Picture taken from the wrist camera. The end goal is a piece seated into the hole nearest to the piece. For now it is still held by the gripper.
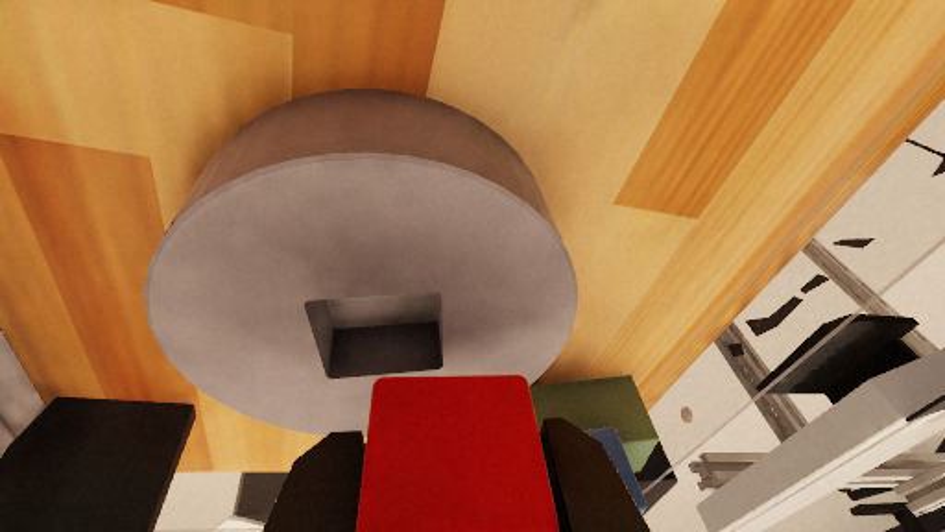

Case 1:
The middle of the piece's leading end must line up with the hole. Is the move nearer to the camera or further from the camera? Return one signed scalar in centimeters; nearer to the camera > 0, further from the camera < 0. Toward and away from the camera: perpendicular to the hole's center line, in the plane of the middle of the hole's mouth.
-0.14

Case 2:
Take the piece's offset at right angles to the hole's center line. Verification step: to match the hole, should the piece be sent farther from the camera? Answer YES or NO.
YES

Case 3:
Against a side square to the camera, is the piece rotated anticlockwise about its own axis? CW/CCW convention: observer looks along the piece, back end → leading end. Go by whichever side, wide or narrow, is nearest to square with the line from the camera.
no

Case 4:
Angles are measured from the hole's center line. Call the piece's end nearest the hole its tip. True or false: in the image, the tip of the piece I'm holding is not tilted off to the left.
True
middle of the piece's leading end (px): (449, 414)
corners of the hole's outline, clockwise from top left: (302, 301), (441, 291), (442, 369), (327, 379)
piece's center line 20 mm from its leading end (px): (452, 515)
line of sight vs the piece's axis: 59 degrees
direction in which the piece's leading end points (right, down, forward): [-0.07, -0.65, 0.76]
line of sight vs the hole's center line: 51 degrees
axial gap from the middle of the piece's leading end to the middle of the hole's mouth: 2.29 cm
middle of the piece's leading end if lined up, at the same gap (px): (377, 424)
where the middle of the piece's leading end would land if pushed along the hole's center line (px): (440, 331)
